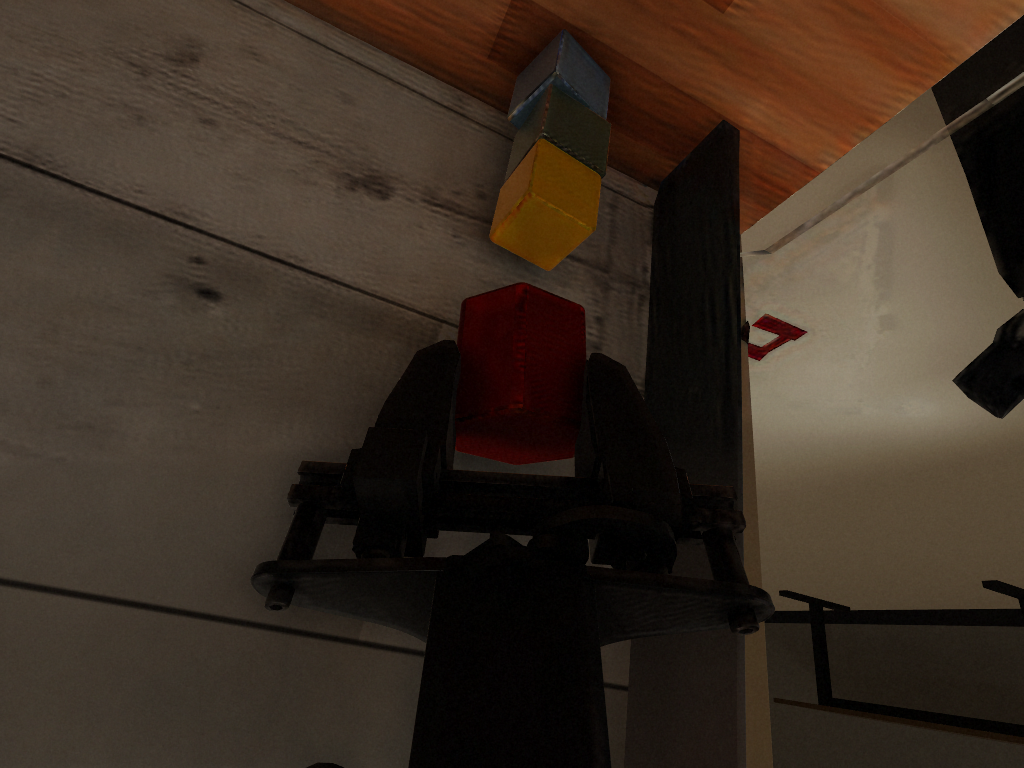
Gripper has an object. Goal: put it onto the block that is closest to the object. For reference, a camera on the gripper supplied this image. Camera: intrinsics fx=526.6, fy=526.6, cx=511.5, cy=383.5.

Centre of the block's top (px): (539, 236)
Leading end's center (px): (521, 322)
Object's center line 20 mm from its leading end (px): (519, 377)
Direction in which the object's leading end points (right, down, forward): [0.04, -0.88, 0.47]
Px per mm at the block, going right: 2.7
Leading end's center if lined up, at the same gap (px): (523, 331)
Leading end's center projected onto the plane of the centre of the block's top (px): (539, 226)

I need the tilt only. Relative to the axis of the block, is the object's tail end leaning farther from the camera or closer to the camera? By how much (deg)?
0.9° closer

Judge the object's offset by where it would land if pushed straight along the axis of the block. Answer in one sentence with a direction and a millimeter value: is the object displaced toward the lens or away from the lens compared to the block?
It is displaced 5.0 mm toward the lens.

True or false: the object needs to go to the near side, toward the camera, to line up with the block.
False

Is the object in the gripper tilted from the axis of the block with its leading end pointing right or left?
Left
